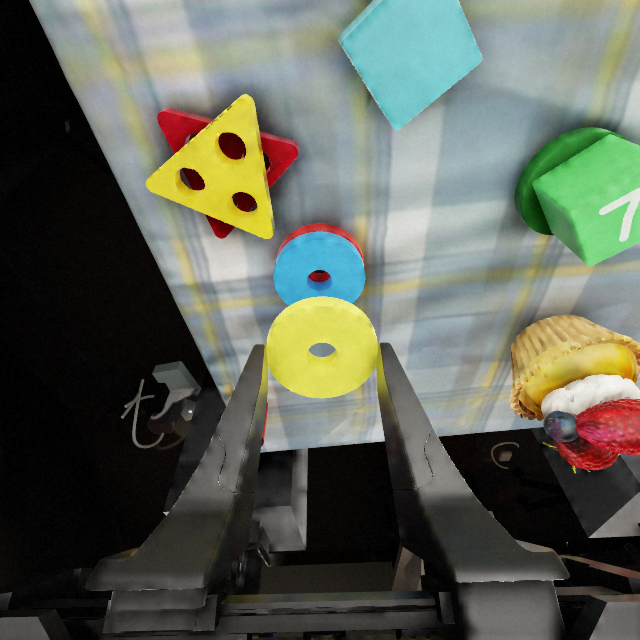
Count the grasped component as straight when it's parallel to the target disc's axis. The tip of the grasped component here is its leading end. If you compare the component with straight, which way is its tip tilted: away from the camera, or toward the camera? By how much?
Away from the camera, 10.8 degrees
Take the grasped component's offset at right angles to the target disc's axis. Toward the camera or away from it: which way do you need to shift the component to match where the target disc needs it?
Toward
